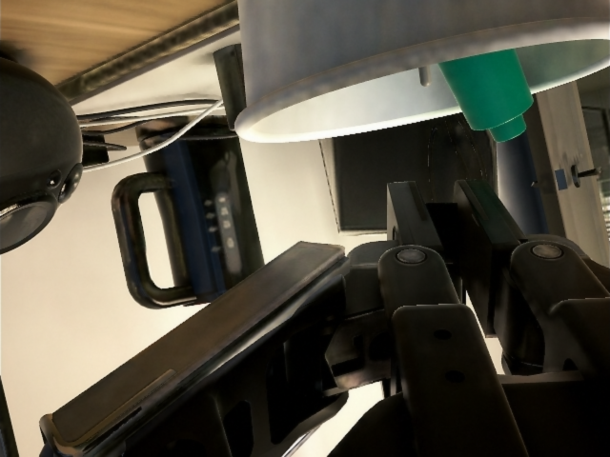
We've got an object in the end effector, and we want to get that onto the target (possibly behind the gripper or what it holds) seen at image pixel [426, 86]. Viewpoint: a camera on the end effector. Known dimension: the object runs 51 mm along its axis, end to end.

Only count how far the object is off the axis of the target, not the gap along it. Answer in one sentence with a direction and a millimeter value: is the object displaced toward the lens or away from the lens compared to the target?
It is displaced 5 mm away from the lens.
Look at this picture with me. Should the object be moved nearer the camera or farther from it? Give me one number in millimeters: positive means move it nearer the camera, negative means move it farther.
+5 mm
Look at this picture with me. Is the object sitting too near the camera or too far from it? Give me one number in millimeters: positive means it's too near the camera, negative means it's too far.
-5 mm
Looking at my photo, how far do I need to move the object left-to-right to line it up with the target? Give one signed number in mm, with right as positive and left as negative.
+4 mm
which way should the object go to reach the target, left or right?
right
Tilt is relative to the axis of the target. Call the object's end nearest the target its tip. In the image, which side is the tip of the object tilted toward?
Right
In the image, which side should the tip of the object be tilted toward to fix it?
Left
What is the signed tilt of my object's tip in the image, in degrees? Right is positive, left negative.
10°
